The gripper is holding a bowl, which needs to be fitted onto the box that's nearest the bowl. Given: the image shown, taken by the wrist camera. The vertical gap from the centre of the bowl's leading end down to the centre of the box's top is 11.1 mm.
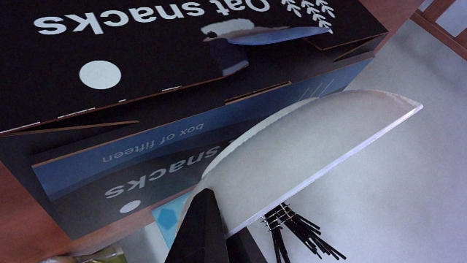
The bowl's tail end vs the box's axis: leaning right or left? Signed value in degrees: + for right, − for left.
+1

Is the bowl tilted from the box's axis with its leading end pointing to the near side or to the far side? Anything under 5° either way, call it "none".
none

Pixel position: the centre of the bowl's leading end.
[263, 143]

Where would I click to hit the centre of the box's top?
[231, 145]

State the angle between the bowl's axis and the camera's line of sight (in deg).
78

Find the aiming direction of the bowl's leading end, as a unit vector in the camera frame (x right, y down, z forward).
[-0.53, -0.79, 0.30]

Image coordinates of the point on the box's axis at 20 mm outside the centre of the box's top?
[245, 169]

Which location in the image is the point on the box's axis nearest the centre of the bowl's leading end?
[239, 158]
